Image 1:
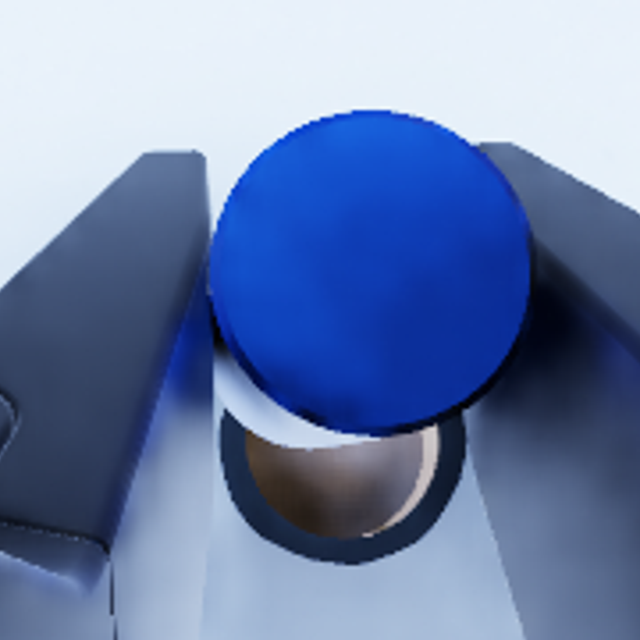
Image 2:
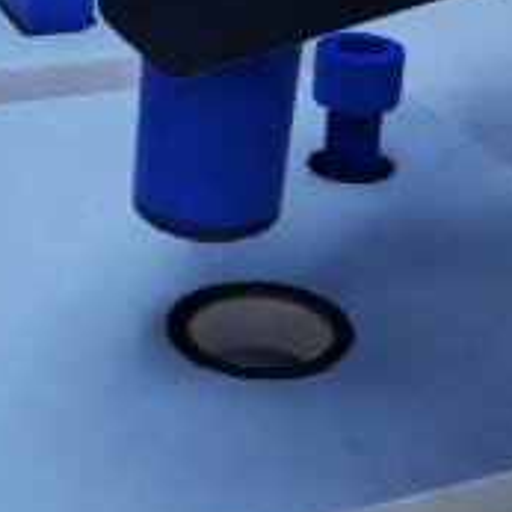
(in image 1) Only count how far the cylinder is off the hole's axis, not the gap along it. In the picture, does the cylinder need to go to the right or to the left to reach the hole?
It needs to go to the right.

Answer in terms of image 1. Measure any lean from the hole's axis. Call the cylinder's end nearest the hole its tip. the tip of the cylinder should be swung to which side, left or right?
left

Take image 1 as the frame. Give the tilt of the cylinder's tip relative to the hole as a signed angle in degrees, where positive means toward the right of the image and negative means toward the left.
+3°

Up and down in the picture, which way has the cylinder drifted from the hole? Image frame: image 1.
Up

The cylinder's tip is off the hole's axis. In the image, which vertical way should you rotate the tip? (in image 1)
Down

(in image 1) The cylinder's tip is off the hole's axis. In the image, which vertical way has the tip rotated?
Up
